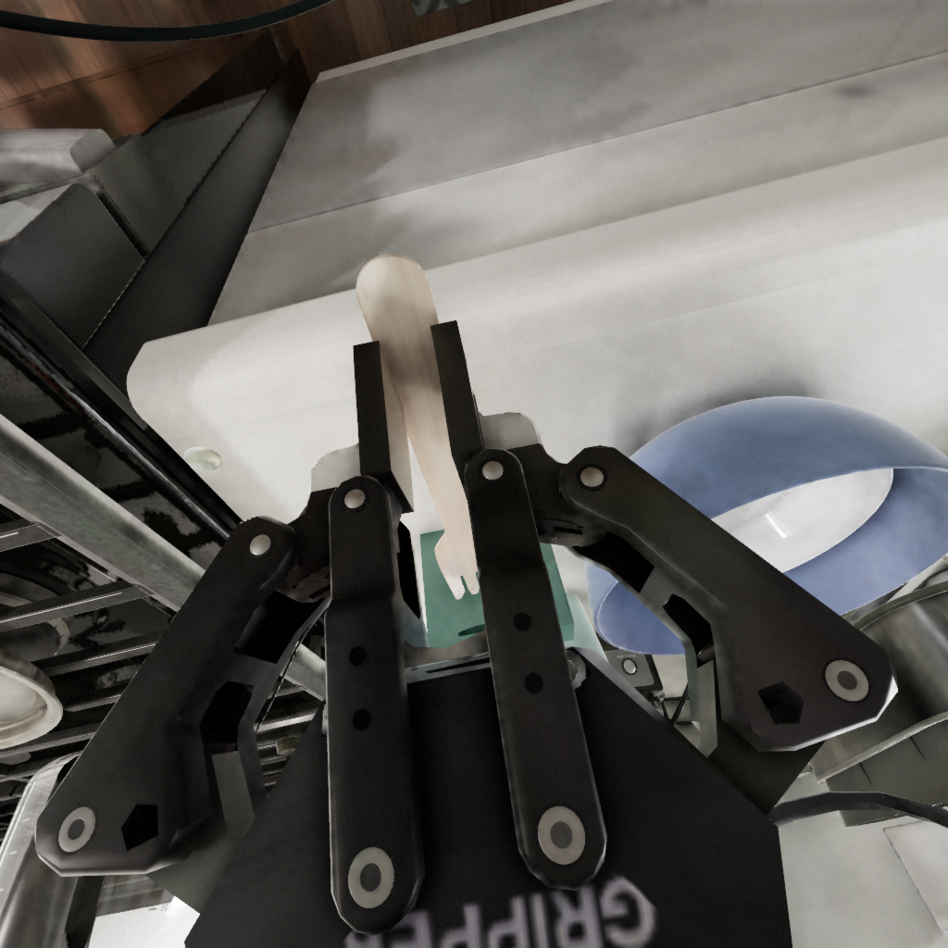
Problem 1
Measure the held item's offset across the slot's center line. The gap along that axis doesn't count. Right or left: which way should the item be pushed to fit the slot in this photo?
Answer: It should be pushed to the left.
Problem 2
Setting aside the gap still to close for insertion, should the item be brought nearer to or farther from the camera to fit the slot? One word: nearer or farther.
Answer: nearer
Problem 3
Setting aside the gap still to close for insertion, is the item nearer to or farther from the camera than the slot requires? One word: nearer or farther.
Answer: farther
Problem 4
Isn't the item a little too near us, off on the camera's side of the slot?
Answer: No
